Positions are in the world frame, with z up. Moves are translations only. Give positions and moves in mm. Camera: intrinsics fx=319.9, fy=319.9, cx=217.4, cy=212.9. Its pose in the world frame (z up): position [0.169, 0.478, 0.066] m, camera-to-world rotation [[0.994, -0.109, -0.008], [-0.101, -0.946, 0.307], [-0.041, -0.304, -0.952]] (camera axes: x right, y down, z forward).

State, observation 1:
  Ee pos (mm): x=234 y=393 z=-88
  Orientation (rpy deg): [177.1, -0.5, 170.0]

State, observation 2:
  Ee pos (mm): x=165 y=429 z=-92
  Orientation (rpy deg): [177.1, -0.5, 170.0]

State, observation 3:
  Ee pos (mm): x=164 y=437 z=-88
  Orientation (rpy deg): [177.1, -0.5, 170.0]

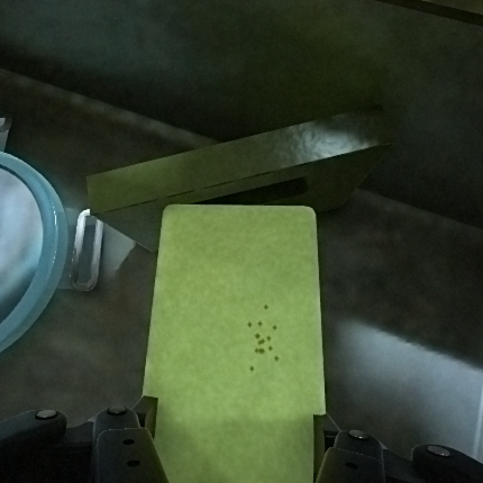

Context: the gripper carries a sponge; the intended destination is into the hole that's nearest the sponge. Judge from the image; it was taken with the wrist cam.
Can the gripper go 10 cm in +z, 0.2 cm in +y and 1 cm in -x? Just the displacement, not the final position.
x=-10 y=2 z=100
